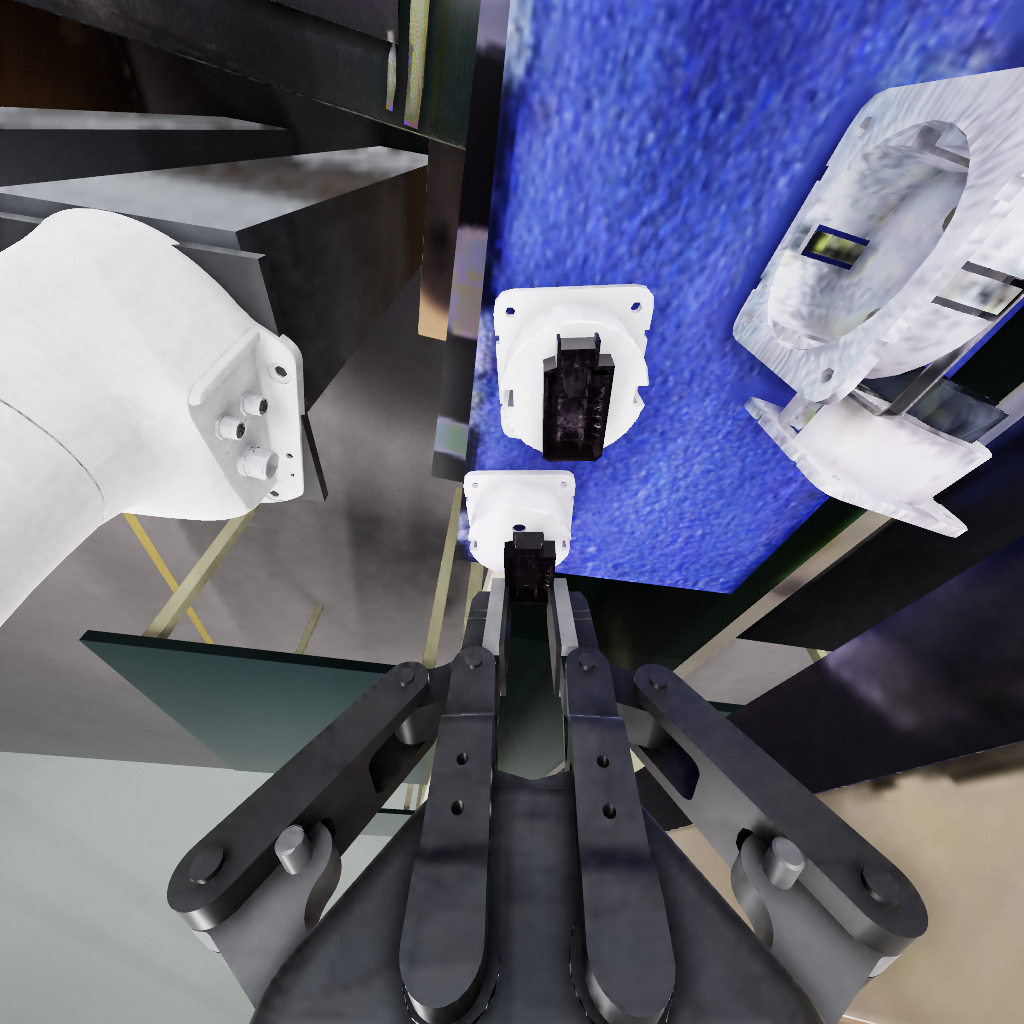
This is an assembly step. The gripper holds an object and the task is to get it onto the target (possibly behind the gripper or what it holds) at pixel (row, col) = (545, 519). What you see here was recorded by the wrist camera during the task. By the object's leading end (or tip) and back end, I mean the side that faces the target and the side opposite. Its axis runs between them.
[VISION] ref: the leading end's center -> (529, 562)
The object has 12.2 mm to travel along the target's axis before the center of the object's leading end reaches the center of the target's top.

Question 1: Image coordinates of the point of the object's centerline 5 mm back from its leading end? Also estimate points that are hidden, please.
(529, 573)

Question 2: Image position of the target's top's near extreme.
(519, 508)

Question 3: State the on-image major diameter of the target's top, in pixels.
102

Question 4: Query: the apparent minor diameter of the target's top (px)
68

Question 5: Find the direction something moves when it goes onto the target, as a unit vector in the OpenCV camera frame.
[0.02, -0.70, 0.71]

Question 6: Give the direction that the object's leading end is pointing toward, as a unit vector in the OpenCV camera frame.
[0.03, -0.71, 0.71]

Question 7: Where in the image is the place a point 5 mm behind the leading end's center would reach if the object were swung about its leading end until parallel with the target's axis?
(529, 573)

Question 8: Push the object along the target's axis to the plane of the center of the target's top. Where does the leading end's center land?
(529, 537)

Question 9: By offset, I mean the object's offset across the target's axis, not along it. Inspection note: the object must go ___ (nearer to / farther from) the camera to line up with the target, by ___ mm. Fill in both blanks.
Farther from, 4.8 mm

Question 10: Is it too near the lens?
Yes
